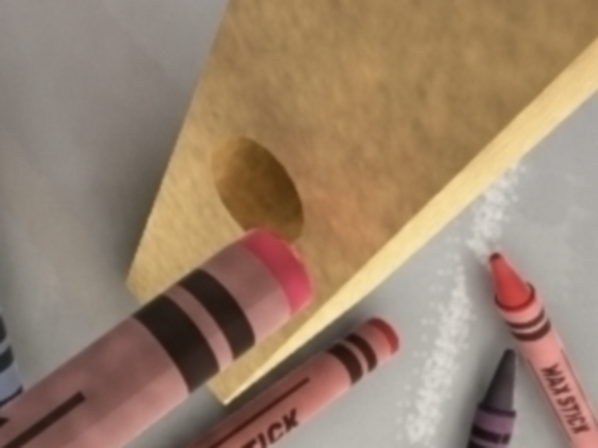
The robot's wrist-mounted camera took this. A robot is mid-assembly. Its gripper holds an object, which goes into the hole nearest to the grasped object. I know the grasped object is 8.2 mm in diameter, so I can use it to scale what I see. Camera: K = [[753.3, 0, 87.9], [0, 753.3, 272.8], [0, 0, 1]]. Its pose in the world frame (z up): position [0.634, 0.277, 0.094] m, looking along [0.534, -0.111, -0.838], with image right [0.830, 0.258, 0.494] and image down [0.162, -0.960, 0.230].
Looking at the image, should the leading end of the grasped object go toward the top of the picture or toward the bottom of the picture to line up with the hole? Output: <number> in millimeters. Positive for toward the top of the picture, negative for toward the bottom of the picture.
6.8
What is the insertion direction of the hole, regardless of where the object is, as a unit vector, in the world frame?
[0.75, 0.66, 0.00]
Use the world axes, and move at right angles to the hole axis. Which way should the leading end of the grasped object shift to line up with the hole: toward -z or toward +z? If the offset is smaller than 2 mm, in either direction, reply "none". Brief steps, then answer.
Move toward the bottom of the picture ≈ -6.8 mm, along [0.56, -0.63, 0.54]
Move away from the viewer ≈ 6.8 mm, along [0.36, -0.40, -0.84]
z: -6.8 × 0.54 + 6.8 × -0.84 = -9.4 mm
=> -z
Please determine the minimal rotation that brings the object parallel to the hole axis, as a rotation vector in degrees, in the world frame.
[-4, 5, -6]
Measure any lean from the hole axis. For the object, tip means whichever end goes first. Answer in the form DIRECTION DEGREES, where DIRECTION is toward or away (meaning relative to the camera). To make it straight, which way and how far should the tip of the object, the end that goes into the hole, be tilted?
away 9
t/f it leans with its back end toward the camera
false
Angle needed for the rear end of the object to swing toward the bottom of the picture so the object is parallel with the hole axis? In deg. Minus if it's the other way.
-1
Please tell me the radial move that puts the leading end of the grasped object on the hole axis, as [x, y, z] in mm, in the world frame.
[-1.4, 1.6, -9.4]
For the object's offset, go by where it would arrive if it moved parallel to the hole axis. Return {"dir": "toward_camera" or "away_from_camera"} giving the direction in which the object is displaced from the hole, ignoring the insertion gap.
{"dir": "toward_camera"}
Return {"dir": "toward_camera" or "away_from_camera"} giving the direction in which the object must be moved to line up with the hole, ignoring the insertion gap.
{"dir": "away_from_camera"}
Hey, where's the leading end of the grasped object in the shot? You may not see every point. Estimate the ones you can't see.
[283, 263]
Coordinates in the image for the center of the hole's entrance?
[254, 192]
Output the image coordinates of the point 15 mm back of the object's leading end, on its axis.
[146, 364]
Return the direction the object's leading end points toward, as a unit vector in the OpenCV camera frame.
[0.81, -0.56, 0.18]
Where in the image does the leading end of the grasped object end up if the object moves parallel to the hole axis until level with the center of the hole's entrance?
[332, 228]
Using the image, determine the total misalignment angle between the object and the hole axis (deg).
9
